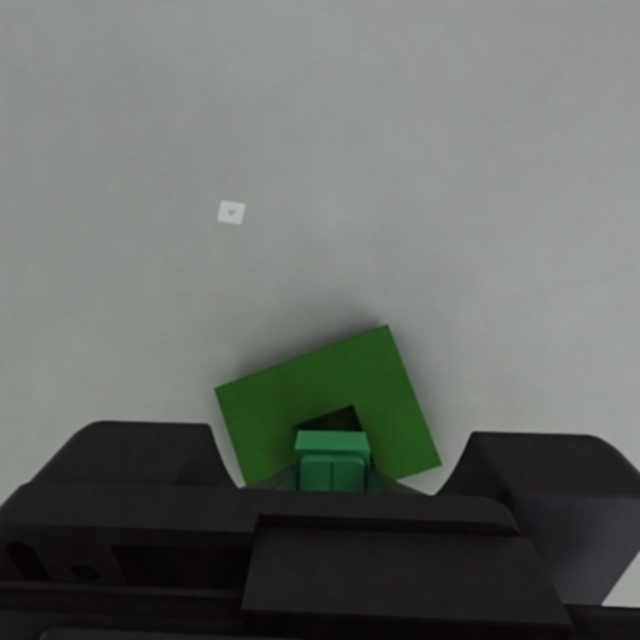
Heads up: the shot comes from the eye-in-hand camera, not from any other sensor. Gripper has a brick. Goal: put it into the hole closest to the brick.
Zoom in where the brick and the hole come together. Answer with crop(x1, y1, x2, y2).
crop(270, 390, 440, 560)
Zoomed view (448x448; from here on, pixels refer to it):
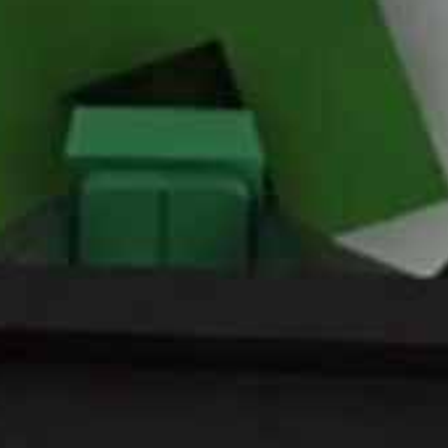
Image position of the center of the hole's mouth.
(166, 152)
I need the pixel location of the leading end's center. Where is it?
(161, 193)
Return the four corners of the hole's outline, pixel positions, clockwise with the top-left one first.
(54, 96), (218, 38), (282, 211), (113, 267)
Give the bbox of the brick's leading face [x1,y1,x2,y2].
[73, 106, 250, 279]
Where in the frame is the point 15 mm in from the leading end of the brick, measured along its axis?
(161, 238)
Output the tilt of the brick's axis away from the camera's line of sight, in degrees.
27 degrees
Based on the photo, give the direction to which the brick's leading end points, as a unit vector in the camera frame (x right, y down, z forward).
[0.03, -0.07, 1.00]
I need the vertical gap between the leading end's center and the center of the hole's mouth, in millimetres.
12 mm
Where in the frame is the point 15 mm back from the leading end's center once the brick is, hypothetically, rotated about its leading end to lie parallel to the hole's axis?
(154, 226)
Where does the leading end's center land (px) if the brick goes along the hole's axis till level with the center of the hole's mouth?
(166, 171)
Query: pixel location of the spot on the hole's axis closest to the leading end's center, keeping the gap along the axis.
(161, 173)
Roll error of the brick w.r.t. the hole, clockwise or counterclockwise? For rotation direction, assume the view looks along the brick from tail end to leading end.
clockwise
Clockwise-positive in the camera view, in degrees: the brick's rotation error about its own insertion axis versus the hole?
22°
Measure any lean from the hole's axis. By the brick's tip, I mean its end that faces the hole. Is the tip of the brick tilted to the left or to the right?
The tip is tilted to the left.
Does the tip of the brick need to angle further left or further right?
Further right
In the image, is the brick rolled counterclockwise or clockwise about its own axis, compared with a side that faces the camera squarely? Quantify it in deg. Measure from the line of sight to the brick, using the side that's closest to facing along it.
clockwise, 2 degrees
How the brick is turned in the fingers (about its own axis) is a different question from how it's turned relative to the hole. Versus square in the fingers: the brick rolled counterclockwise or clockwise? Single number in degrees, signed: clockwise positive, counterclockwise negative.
0
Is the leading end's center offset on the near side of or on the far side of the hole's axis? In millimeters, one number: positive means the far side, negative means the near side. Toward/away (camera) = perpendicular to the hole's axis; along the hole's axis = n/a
3
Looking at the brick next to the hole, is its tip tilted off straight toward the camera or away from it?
Its tip is tilted off toward the camera.
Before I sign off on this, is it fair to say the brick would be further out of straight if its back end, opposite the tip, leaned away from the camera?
Yes
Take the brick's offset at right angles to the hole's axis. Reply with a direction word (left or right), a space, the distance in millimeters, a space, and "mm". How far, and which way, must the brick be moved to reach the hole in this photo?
left 1 mm
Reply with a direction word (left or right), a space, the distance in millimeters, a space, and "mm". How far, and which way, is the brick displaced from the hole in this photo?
right 1 mm
